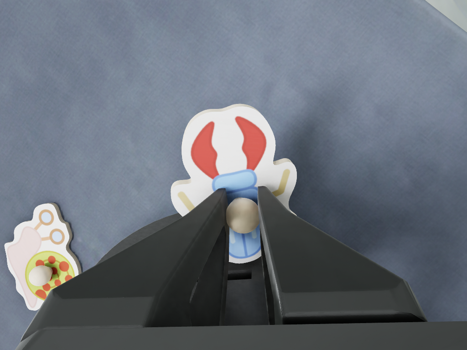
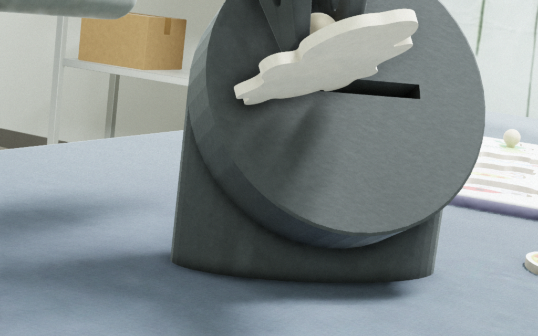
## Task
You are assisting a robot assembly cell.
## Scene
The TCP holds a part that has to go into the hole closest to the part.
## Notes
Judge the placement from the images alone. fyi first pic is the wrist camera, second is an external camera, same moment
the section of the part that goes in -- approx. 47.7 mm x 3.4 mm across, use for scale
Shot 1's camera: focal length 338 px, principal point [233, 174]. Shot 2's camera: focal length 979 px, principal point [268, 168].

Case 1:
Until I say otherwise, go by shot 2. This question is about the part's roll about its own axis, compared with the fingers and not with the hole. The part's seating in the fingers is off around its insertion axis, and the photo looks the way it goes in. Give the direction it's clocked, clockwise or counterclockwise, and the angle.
counterclockwise, 13°

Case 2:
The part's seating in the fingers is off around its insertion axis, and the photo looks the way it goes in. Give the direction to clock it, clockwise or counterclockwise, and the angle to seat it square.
clockwise, 13°

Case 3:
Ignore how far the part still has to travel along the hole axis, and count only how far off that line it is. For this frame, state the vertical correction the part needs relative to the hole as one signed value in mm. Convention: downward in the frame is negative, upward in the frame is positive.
+5.9 mm

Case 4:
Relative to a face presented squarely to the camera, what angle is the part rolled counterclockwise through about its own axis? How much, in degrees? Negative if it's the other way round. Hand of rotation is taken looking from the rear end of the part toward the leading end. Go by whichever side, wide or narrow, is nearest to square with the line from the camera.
-26

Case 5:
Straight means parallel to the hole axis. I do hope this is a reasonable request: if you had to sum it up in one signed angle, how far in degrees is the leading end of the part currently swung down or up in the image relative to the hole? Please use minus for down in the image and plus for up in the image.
+2°

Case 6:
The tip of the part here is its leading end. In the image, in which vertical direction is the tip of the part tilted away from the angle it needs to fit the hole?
Up

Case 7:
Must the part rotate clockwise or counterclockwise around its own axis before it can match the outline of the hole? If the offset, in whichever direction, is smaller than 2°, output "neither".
clockwise

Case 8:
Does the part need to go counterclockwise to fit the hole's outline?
No
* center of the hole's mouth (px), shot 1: [192, 277]
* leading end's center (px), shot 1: [246, 260]
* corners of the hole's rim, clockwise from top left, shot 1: [138, 276], [251, 269], [251, 278], [134, 285]
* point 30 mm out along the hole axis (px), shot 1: [176, 221]
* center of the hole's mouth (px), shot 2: [353, 86]
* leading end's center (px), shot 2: [291, 92]
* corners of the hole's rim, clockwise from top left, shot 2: [282, 72], [419, 84], [420, 99], [283, 88]
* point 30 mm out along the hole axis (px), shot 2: [393, 53]
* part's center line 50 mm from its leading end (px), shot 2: [356, 39]
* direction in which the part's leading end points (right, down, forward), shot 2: [-0.33, 0.22, 0.92]
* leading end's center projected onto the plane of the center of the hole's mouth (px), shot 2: [288, 95]
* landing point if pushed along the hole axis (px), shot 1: [247, 265]
